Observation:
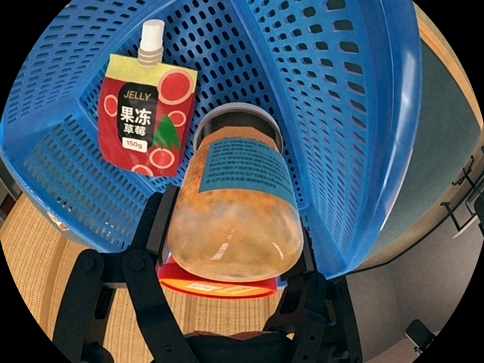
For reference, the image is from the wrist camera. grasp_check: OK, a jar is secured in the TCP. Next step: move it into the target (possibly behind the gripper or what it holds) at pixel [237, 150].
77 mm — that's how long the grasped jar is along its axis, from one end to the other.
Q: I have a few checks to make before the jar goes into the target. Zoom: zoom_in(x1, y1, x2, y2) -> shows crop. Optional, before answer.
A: zoom_in(110, 70, 340, 300)
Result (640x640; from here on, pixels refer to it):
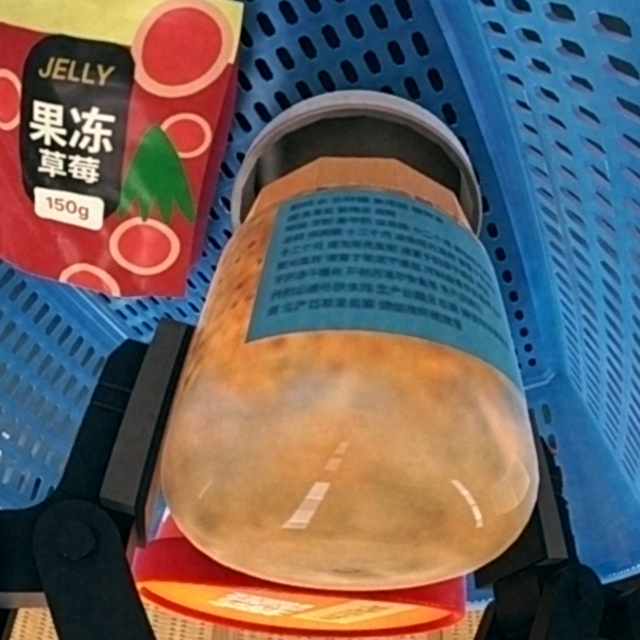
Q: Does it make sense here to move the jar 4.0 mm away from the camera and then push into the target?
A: Not yet. That move goes the wrong way. Move the jar 4.0 mm toward the camera. Then push it straight in.
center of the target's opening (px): (355, 225)
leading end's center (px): (356, 261)
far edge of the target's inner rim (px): (351, 308)
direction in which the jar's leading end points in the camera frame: [0.01, -0.72, 0.69]
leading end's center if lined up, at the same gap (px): (354, 249)
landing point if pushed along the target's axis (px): (357, 237)
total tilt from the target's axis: 1°
